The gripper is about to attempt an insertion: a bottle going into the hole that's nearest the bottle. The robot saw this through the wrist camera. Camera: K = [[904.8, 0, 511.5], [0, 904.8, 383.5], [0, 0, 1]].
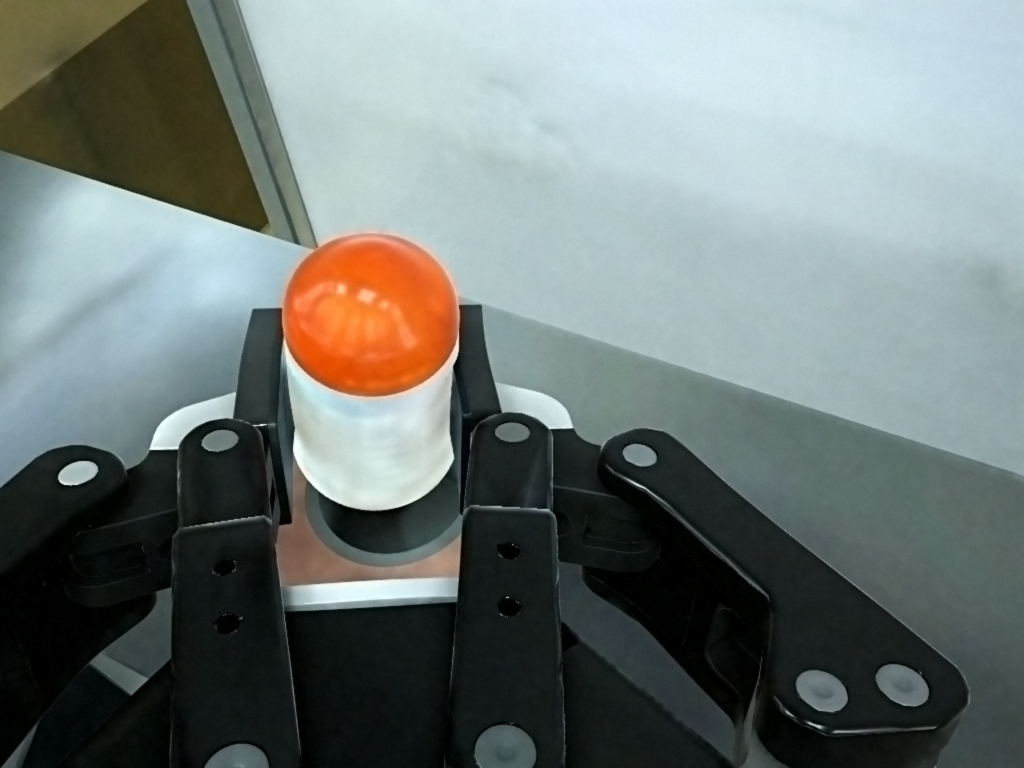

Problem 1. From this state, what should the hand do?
Swing the bottle's upper end 6 degrees left and 11 degrees farther from the camera, pivoting on its leading end. Shift the bottle 1.8 mm farther from the camera. Then guide it straight in.
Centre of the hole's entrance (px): (393, 484)
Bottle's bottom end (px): (376, 436)
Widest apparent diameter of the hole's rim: 153 px
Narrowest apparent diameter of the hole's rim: 128 px
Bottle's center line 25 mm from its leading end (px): (374, 379)
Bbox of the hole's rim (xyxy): [318, 422, 468, 553]
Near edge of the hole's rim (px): (413, 549)
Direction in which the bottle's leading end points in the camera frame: [-0.11, 0.48, 0.87]
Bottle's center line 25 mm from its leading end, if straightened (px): (353, 363)
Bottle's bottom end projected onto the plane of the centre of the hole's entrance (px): (393, 491)
